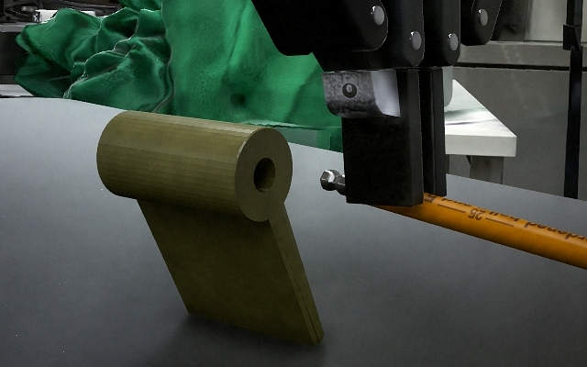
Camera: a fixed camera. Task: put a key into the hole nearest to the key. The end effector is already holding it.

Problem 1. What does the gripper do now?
Swing the key's rear end 6 degrees toward the top of the picture, pivoting on its leading end. Shift the key 0.0017 m toward the bottom of the picture and 0.0029 m further from the camera. Then push it straight in.

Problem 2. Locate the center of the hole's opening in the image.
x=264, y=175

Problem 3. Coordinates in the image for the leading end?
x=324, y=178

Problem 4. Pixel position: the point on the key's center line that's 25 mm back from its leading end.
x=397, y=199

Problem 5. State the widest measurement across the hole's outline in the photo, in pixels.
35 px

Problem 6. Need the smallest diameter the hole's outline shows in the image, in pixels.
21 px

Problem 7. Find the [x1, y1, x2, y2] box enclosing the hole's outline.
[253, 157, 275, 192]

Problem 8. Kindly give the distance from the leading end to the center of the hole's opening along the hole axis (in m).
0.0239 m

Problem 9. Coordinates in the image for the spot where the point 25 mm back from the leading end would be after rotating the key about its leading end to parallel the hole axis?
x=399, y=189

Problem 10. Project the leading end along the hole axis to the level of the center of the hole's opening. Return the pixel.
x=259, y=168

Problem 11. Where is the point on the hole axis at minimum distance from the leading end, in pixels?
x=329, y=185

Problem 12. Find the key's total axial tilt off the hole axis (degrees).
6 degrees
